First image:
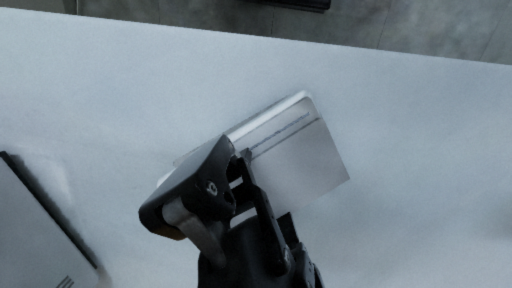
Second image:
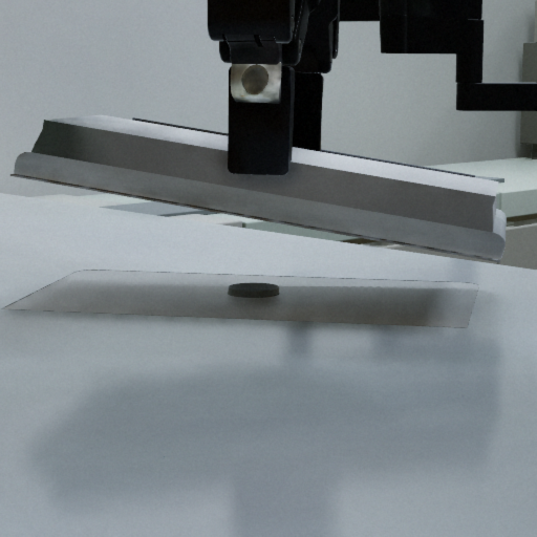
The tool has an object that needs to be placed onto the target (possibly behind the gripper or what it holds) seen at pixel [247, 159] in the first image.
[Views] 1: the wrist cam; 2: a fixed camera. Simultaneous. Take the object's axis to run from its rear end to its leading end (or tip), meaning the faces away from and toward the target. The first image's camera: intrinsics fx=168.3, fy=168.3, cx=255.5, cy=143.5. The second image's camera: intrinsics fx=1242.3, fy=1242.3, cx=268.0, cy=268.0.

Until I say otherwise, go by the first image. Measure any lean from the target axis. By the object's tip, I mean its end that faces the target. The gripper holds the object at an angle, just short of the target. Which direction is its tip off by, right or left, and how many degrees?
Left, 6.3 degrees
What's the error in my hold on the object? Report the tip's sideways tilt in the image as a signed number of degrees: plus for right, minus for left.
-6.3°
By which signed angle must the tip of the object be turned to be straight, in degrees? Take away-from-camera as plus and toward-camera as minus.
-6.1°
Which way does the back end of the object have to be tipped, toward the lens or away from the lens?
Away from the lens
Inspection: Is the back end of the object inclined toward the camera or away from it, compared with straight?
The back end is inclined 6.1° toward the camera.
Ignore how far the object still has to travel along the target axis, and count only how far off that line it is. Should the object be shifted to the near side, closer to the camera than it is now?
No
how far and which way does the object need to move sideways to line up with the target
9.8 mm left
